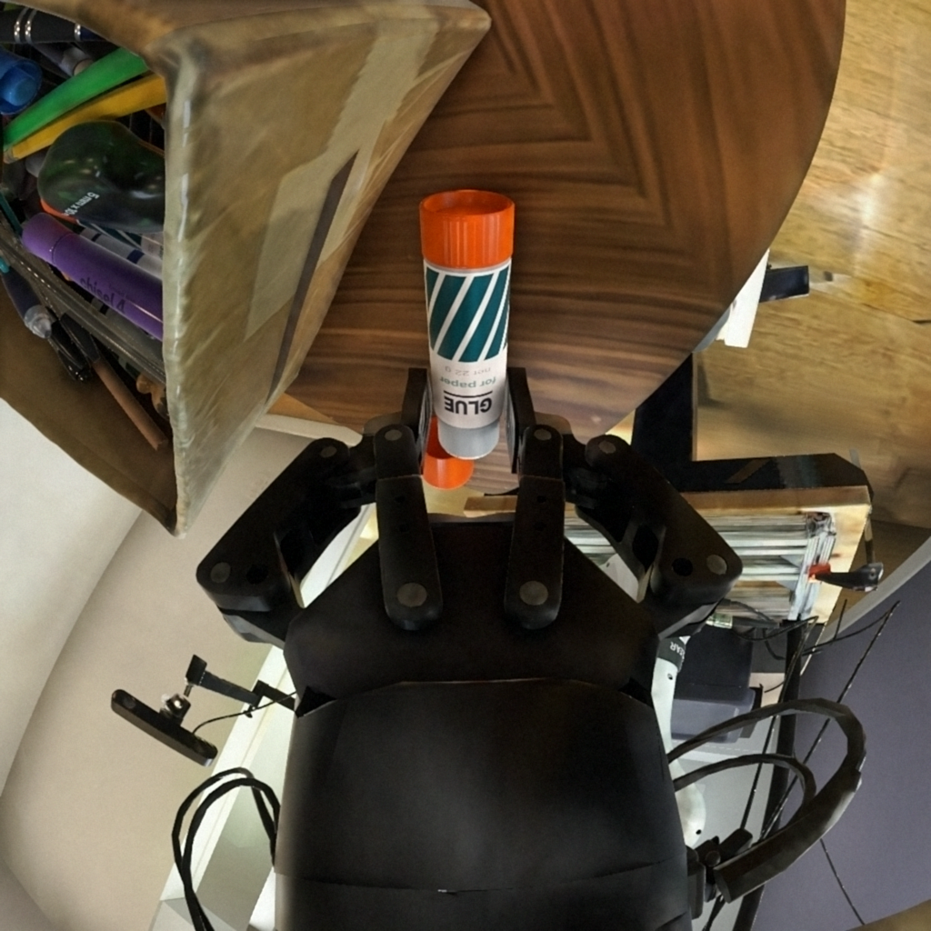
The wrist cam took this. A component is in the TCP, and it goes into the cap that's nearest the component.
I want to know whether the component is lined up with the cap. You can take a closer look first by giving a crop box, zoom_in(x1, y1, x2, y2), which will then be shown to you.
zoom_in(280, 220, 630, 570)
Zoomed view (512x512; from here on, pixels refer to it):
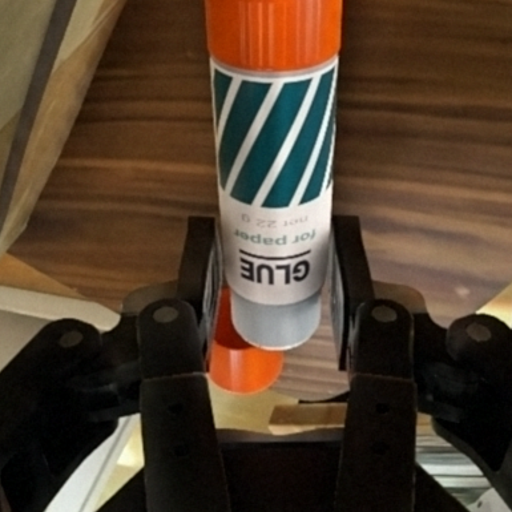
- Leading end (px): (276, 322)
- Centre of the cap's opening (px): (241, 315)
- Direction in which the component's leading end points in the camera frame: [0.01, 0.67, 0.75]
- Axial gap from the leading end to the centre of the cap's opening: 17.2 mm
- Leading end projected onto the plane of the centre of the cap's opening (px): (275, 359)
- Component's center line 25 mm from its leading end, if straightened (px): (276, 260)
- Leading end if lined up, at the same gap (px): (239, 278)
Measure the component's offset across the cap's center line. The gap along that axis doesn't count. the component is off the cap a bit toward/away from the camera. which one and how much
toward, 17.2 mm
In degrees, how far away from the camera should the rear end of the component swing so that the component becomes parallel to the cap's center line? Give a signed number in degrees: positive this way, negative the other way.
-5
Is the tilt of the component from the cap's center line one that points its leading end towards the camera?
Yes
